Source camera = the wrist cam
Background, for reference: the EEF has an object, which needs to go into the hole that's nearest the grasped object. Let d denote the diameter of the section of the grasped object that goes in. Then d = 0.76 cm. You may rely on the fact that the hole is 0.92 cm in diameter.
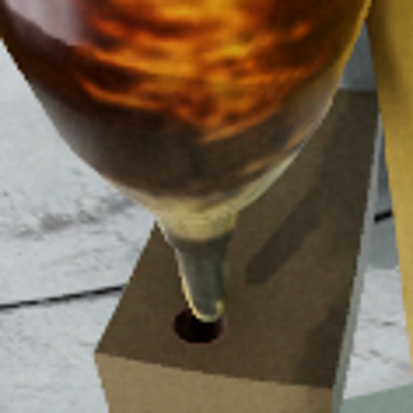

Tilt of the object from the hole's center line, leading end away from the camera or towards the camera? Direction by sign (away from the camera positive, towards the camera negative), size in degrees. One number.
10
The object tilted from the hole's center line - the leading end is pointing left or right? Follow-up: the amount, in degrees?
right, 1°
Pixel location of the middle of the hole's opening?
(199, 324)
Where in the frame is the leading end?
(209, 309)
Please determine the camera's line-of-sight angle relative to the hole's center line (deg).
36°
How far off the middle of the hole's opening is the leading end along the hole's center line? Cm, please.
0.46 cm
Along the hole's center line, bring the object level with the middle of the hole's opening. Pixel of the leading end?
(210, 323)
